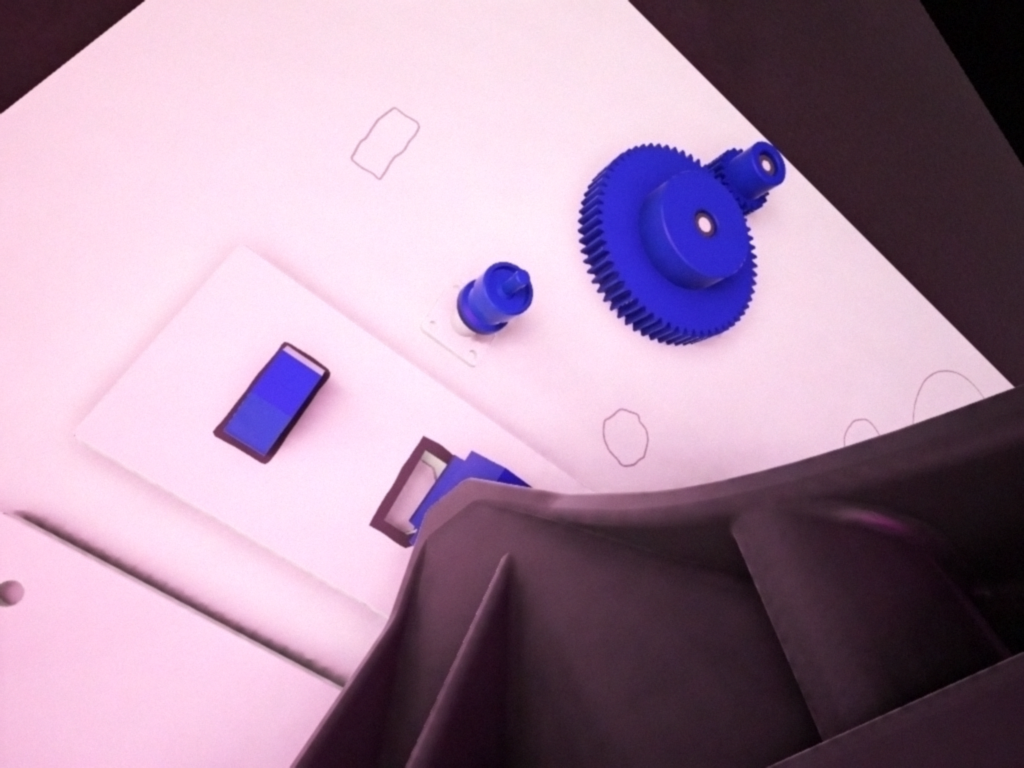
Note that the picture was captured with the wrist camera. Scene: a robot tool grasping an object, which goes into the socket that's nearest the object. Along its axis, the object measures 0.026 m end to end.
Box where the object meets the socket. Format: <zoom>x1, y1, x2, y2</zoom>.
<zoom>360, 360, 550, 550</zoom>
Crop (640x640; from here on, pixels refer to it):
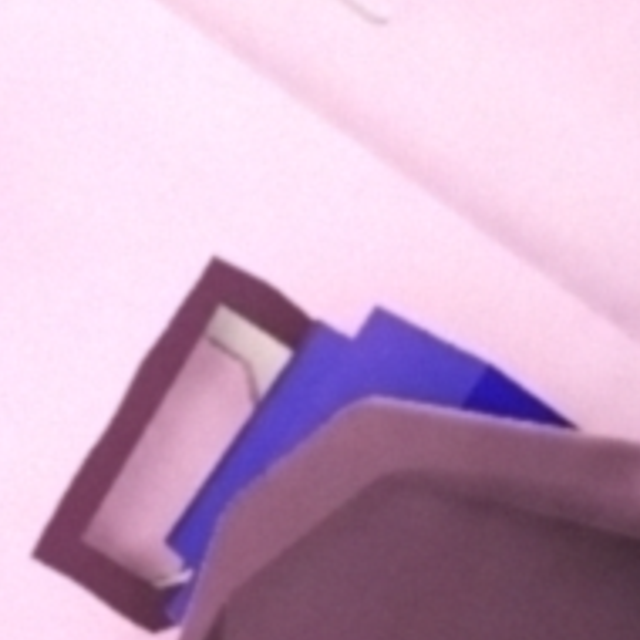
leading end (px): (288, 460)
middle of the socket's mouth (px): (212, 455)
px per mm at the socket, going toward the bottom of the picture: 15.4
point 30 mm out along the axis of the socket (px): (397, 419)
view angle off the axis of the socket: 19 deg
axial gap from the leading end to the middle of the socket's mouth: 7.8 mm
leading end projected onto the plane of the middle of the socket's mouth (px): (245, 467)
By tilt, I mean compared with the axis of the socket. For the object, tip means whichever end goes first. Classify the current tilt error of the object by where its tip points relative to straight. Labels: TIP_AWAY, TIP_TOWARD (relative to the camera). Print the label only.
TIP_AWAY
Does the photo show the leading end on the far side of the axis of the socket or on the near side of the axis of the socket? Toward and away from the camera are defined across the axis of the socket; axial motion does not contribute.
far side
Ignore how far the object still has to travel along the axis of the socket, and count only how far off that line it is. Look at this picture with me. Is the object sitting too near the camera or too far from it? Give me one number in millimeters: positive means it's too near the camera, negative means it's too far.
-2.1 mm
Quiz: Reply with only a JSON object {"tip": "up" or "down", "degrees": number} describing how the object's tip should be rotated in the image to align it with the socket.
{"tip": "down", "degrees": 18}
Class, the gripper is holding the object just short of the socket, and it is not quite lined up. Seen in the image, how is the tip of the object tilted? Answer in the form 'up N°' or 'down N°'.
up 18°
